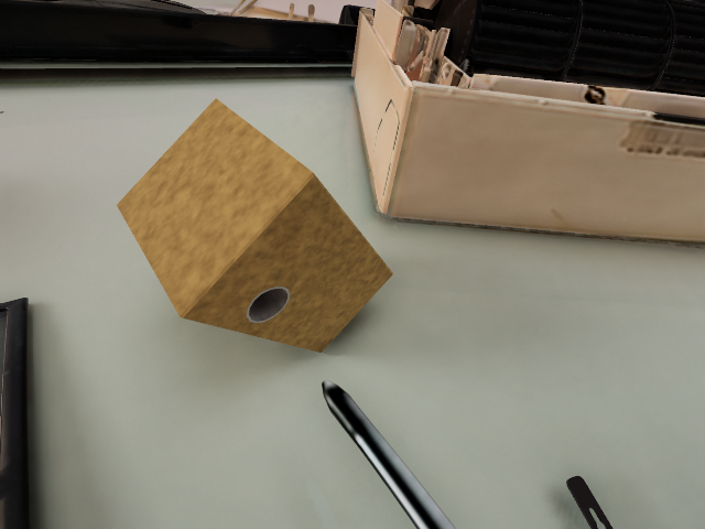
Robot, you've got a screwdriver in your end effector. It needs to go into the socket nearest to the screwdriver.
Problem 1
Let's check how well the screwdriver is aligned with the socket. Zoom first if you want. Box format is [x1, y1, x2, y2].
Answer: [170, 200, 450, 480]
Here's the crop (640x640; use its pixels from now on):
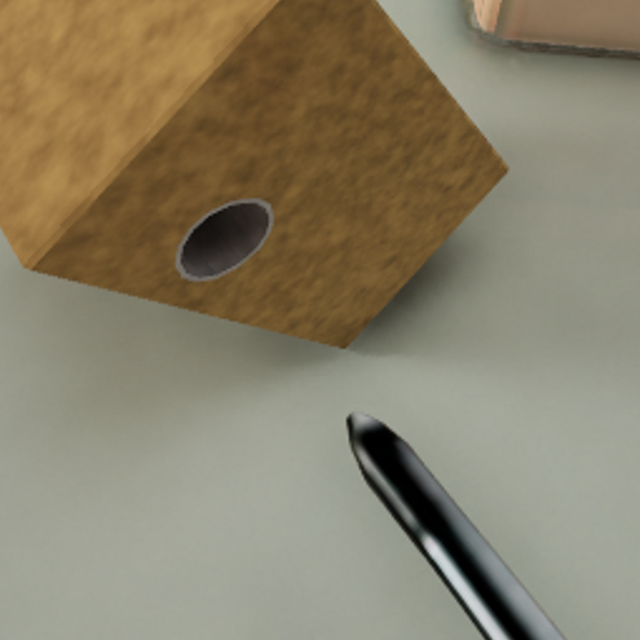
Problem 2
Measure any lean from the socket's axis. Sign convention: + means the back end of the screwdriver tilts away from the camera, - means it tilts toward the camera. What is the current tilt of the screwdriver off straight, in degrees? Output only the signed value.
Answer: -12
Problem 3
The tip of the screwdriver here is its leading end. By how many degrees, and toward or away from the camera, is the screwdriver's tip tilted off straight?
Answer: 12 degrees, away from the camera.
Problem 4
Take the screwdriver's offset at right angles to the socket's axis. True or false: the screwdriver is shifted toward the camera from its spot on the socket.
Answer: False
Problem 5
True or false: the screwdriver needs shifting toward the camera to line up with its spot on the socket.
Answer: True
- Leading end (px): [352, 416]
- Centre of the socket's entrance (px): [226, 239]
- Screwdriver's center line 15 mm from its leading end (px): [445, 543]
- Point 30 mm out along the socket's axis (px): [398, 455]
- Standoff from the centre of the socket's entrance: 23.4 mm
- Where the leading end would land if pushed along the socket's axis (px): [228, 258]
